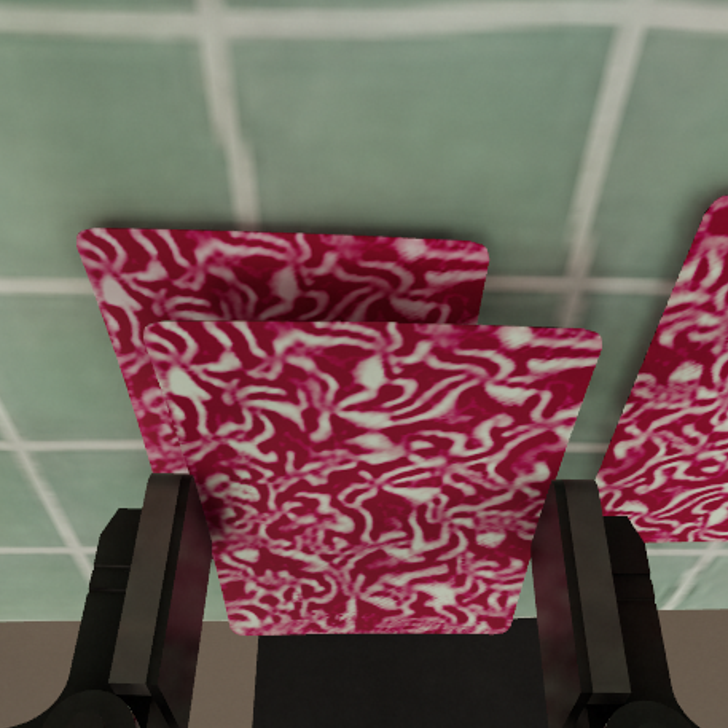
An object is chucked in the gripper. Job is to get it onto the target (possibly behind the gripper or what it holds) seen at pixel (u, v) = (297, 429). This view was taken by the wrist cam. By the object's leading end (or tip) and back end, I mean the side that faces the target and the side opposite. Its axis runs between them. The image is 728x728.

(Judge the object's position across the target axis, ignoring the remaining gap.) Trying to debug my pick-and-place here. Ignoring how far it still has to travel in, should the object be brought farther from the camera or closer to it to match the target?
Farther

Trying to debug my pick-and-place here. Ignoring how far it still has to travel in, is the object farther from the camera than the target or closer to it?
Closer

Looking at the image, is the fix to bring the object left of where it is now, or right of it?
The fix is to bring it left.
